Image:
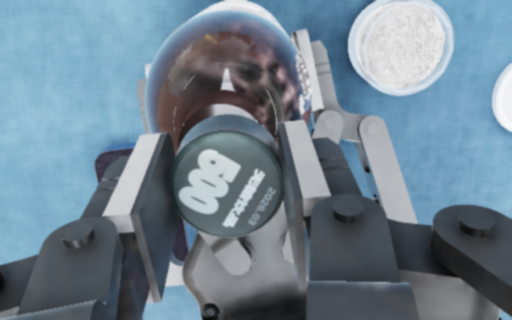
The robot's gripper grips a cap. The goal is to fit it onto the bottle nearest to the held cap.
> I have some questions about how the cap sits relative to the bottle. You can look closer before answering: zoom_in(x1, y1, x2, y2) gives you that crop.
zoom_in(150, 40, 320, 210)
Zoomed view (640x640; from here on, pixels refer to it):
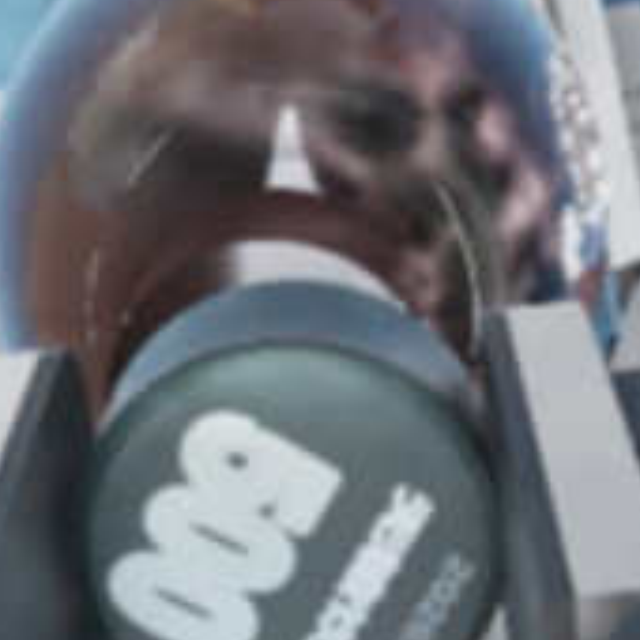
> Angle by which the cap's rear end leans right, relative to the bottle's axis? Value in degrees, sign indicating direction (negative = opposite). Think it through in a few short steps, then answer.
Leading end at [298, 468]
10 mm back along its center line: [293, 523]
If it were straight, that would be at [292, 524]
The difference has a component of 0.6 px right
At about 15.17 px/mm, that's 0.6 / 15.17 = 0.0 mm
Its rear end leans asin(0.0 / 10) = 0° that way
Final answer: 0
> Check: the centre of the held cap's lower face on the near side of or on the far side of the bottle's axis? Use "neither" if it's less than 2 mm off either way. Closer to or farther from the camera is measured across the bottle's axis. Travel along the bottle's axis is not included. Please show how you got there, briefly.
Leading end at [298, 468], bottle at [271, 401]
Gap along the axis ≈ 4.3 mm
Pushed straight on, it lands at [300, 447]
Its miss has a component of 41.4 px to the far side
Scale that way ≈ 12.77 px/mm
Offset = 41.4 / 12.77 = 3.2 mm
Final answer: Far side
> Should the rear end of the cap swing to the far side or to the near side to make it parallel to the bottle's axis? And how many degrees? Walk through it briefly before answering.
If it were straight, the cap would be seen about 22° from end-on
It's seen about 21° from end-on
Its rear end leans 22 - 21 = 1° to the near side, so its leading end points to the far side
Final answer: 1° to the far side
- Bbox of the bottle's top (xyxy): [106, 240, 436, 550]
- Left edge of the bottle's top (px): [105, 379]
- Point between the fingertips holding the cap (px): [290, 501]
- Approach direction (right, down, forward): [-0.02, -0.36, 0.93]
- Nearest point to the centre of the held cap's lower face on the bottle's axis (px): [268, 421]
